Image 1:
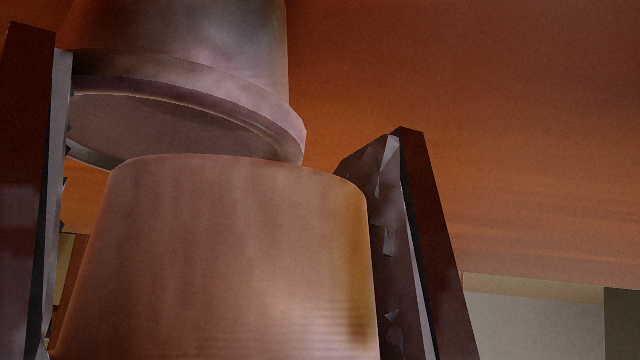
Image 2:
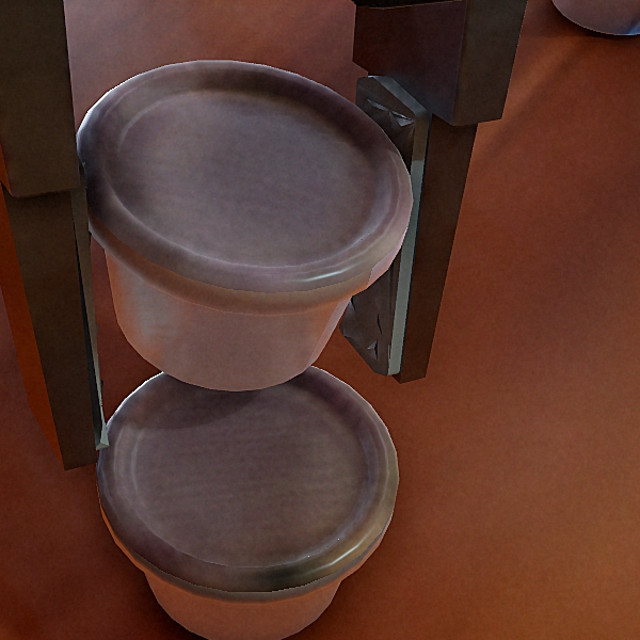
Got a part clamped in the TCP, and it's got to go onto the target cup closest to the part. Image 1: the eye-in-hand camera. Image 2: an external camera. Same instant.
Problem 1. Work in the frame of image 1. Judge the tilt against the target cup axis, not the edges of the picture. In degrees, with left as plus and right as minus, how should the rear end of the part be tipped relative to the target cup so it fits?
+3°
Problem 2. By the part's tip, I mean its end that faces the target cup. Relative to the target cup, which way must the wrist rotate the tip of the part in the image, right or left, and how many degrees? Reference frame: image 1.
Right, 3 degrees
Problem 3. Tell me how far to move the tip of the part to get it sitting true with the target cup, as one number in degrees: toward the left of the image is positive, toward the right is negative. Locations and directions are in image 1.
-3°
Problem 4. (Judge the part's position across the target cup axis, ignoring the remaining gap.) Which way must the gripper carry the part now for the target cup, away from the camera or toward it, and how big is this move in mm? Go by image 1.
Away from the camera, 16.6 mm.
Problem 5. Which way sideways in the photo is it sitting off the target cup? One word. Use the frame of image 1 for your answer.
right
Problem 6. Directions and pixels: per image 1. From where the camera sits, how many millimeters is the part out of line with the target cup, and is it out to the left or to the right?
10.9 mm, to the right
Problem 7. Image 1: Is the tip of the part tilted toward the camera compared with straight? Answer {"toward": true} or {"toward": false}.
{"toward": true}
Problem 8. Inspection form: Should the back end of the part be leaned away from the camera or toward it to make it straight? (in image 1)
The back end should be leaned 6° toward the camera.
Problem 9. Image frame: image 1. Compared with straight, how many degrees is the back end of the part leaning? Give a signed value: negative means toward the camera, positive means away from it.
+6°
